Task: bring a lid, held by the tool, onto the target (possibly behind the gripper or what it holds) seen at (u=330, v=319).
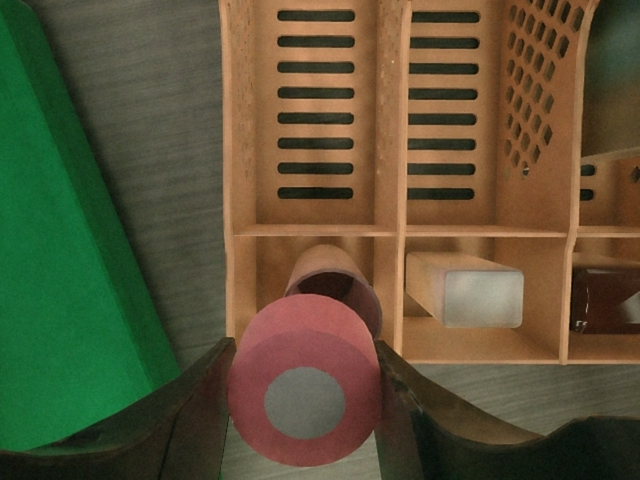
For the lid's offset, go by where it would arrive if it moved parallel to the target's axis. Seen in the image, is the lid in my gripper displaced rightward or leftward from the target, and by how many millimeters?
Leftward, 8.8 mm

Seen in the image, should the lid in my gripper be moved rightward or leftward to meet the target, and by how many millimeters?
Rightward, 8.8 mm

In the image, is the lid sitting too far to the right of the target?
No

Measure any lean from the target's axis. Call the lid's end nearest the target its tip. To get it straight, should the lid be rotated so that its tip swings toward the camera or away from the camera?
Away from the camera

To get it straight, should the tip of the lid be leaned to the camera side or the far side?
Lean it 9° to the far side.

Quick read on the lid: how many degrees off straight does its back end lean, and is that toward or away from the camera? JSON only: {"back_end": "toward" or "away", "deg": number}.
{"back_end": "away", "deg": 9}

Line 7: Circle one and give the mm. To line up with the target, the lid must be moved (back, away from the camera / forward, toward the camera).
Forward, toward the camera, 4.5 mm

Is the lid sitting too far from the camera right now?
Yes

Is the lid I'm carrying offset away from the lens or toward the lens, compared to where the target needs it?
It's offset away from the lens.
